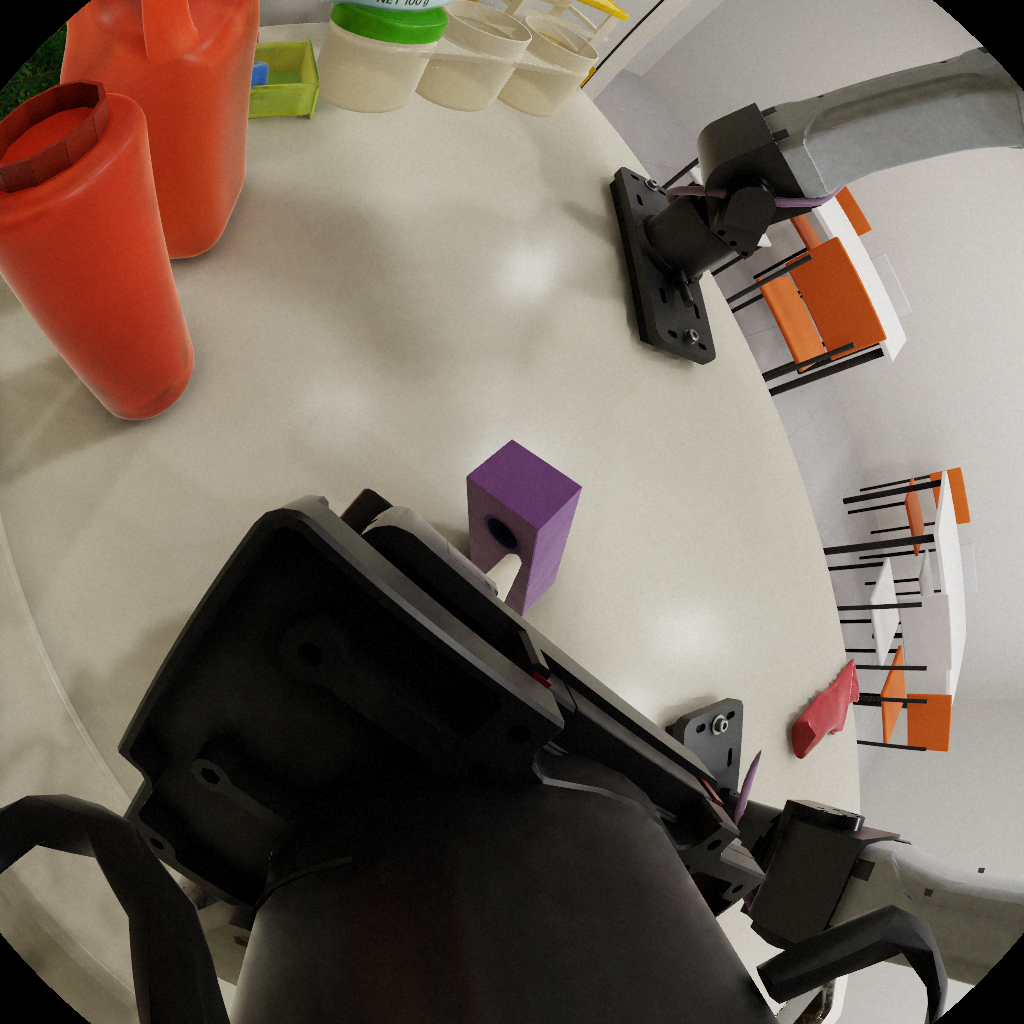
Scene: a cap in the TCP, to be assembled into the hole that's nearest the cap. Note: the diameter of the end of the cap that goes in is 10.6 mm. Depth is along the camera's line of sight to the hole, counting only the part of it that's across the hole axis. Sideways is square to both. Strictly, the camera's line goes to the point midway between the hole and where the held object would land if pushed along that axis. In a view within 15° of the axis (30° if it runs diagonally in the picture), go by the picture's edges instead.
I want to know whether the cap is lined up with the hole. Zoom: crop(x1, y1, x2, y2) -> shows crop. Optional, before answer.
crop(430, 470, 580, 620)
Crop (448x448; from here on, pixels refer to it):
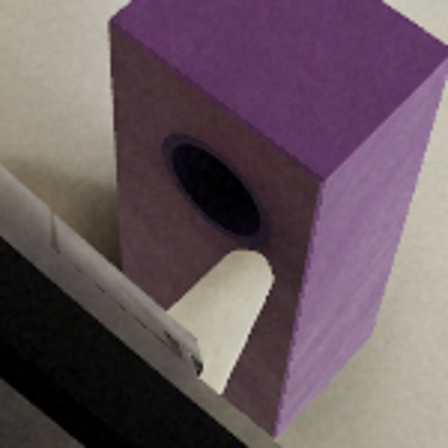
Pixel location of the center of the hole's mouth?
(215, 191)
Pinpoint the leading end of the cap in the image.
(256, 260)
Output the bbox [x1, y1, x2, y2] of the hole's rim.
[171, 144, 260, 236]
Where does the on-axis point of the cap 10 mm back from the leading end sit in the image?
(218, 313)
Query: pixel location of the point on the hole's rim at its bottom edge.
(257, 234)
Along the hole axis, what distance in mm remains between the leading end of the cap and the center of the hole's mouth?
4 mm
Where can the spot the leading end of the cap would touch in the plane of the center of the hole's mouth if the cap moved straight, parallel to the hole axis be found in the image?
(279, 237)
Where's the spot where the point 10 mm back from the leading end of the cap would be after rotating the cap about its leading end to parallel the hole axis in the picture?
(202, 314)
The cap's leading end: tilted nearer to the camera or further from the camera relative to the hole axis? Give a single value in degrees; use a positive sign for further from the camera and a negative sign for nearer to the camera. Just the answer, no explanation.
+17
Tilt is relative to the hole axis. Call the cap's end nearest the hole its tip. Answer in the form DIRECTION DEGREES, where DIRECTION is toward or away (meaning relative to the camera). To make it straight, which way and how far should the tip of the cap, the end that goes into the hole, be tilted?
toward 17
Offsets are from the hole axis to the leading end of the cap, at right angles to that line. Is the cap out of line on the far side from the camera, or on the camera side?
On the camera side, 4 mm.
